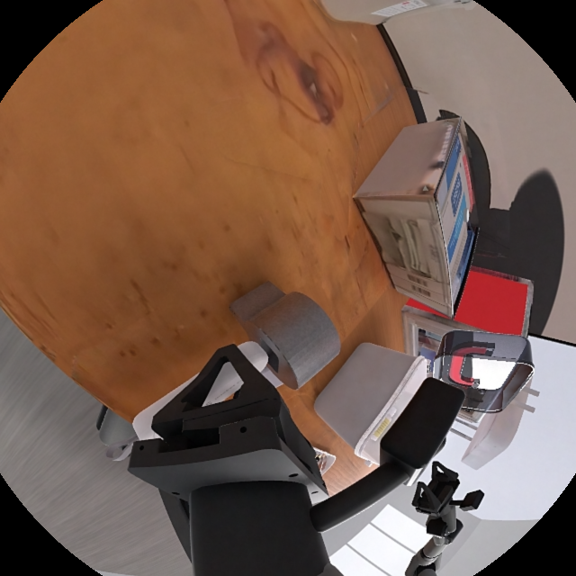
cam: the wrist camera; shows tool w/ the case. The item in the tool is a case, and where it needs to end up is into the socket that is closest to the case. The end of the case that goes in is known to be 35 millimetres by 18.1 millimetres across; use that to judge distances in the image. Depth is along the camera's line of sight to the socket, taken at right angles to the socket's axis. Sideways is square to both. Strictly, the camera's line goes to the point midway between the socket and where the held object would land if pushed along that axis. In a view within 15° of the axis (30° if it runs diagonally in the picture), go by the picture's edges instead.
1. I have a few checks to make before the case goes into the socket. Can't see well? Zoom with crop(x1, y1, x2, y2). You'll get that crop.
crop(190, 310, 290, 410)
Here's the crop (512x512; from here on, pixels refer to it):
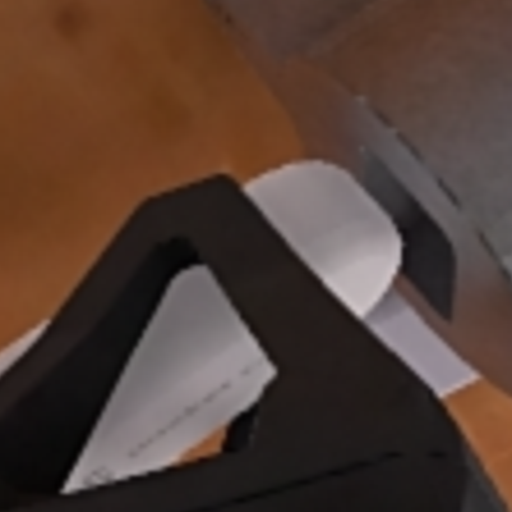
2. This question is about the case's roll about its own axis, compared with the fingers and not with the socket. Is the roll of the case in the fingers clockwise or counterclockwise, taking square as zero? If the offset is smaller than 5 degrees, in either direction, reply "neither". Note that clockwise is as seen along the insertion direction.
clockwise
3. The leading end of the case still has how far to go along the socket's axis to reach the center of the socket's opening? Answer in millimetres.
0.1 mm
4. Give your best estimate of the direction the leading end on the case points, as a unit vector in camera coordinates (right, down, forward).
[0.74, -0.49, 0.46]
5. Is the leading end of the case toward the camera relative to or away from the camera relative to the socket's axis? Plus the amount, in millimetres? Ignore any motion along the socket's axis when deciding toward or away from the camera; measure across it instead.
Hard to tell from this view: somewhere between 6.0 mm toward and 7.0 mm away. I'd look again from closer, or from another side.
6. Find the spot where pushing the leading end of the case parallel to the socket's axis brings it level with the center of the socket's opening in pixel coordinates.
(375, 207)
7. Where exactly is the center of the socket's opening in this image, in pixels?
(409, 240)
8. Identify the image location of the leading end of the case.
(375, 207)
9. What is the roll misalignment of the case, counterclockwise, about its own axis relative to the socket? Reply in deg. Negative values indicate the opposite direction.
1
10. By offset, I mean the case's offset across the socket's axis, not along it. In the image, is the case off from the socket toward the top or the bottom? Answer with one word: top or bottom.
top
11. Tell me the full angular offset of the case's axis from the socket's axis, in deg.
2 degrees
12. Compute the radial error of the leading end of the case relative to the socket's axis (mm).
8.3 mm
